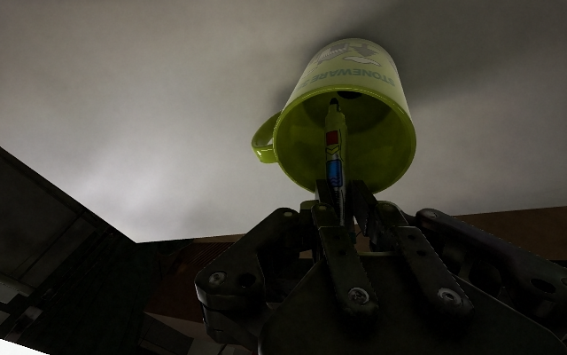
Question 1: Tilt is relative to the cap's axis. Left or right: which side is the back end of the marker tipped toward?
Right
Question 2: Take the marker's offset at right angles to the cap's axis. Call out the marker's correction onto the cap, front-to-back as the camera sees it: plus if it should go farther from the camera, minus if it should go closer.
-3.1 mm
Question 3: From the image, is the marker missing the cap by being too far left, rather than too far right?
Yes
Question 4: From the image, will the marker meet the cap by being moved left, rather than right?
No
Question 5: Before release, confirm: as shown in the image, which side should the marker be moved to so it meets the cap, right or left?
Right
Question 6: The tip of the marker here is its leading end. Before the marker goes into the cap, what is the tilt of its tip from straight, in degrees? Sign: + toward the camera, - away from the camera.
-2°
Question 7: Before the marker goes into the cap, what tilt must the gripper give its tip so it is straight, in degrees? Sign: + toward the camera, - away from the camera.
+2°
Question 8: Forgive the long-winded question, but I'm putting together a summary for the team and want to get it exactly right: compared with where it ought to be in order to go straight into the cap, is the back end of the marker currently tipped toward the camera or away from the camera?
Toward
